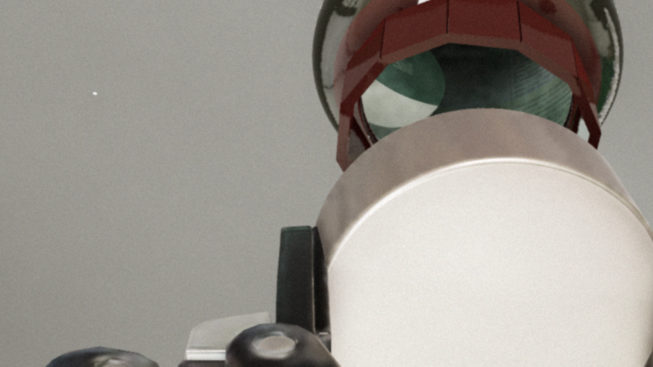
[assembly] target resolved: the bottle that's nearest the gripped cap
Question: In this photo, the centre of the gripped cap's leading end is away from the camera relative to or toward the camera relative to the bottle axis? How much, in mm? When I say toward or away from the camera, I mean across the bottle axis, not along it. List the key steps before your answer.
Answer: Leading end at (472, 255), bottle at (465, 147)
Gap along the axis ≈ 22.4 mm
Pushed straight on, it lands at (471, 173)
Its miss has a component of 26.6 px away from the camera
Scale that way ≈ 4.32 px/mm
Offset = 26.6 / 4.32 = 6.2 mm
=> Away, 6.2 mm
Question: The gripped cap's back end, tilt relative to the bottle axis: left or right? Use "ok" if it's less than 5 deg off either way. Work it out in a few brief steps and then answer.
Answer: Leading end at (472, 255)
10 mm back along its center line: (482, 289)
If it were straight, that would be at (472, 297)
The difference has a component of 9.7 px right
At about 6.32 px/mm, that's 9.7 / 6.32 = 1.5 mm
Its back end leans asin(1.5 / 10) = 9° that way, so its leading end points left
=> Right
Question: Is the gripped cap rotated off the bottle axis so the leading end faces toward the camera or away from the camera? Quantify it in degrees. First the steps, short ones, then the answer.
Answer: Leading end at (472, 255)
10 mm back along its center line: (482, 289)
If it were straight, that would be at (472, 297)
The difference has a component of 7.4 px toward the camera
At about 4.53 px/mm, that's 7.4 / 4.53 = 1.6 mm
Its back end leans asin(1.6 / 10) = 9° that way, so its leading end points away from the camera
=> Away, 9 deg
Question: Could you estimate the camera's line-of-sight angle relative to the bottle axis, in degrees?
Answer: 36 deg
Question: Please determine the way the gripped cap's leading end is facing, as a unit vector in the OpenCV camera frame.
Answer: [-0.04, -0.42, 0.90]
